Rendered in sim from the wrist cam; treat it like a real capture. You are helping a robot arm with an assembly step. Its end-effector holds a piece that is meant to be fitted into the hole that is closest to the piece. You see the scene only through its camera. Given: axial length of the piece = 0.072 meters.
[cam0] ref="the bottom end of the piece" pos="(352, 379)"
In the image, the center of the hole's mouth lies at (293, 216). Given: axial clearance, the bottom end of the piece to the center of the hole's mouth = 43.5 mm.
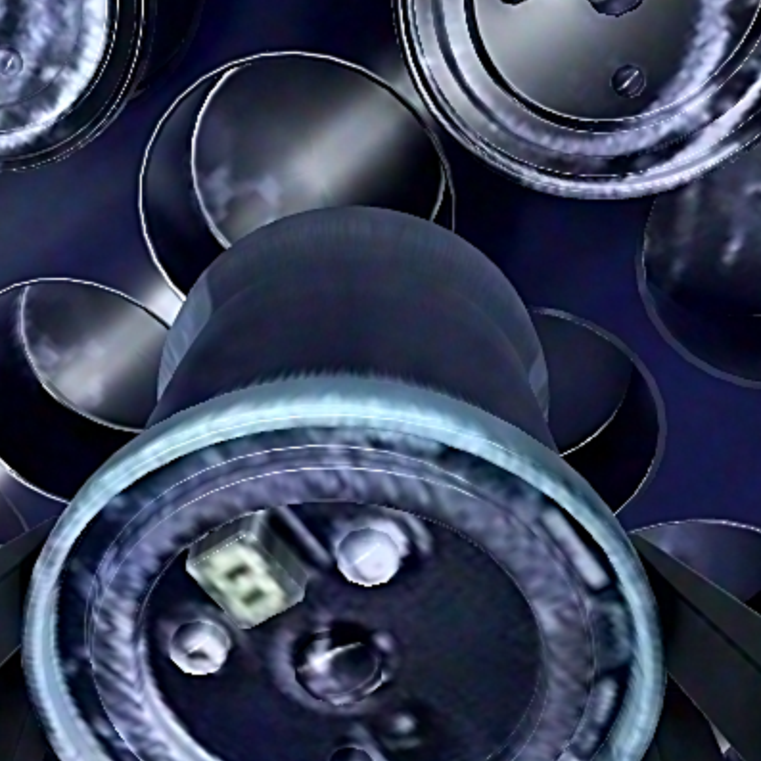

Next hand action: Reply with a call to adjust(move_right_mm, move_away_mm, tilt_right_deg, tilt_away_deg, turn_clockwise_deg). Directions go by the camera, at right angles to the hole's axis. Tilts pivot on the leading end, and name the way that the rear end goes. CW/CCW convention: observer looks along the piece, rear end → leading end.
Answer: adjust(-23.0, -9.3, -4, 6, 0)
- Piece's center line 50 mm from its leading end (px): (343, 555)
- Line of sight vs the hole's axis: 24°
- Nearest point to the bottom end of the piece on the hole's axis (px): (251, 300)
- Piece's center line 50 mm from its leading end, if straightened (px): (310, 574)
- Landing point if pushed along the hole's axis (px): (373, 281)
